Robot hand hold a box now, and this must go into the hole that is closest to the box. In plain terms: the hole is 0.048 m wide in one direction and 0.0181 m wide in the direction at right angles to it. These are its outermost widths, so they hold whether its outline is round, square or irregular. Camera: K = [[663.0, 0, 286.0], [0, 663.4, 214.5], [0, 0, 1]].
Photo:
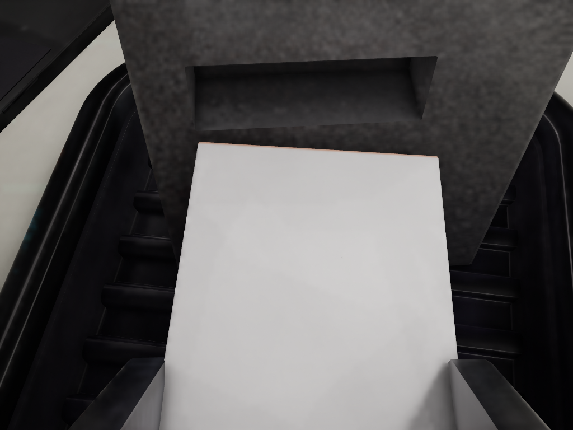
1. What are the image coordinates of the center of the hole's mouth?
(310, 95)
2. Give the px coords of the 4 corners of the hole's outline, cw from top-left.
(184, 66), (438, 55), (421, 120), (194, 131)
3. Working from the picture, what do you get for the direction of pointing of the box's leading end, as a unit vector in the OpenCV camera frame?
[0.05, -0.84, 0.55]
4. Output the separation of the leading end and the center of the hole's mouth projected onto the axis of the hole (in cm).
1.19 cm
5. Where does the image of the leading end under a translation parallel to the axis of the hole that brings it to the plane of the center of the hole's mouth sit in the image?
(310, 129)
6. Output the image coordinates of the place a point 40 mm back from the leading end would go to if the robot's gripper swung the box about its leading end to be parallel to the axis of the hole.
(337, 361)
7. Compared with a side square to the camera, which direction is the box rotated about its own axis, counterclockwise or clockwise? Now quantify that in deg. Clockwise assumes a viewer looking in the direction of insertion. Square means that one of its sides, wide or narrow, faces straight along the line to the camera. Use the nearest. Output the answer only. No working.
Clockwise, 3°
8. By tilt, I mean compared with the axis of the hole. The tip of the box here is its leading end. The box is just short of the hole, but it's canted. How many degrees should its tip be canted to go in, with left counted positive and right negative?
+7°
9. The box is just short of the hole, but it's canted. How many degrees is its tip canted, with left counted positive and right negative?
-7°
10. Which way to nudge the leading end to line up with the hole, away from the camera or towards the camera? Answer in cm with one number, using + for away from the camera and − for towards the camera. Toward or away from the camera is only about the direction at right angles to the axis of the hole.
-1.01
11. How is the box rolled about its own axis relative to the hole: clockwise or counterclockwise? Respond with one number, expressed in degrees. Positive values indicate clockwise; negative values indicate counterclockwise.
1
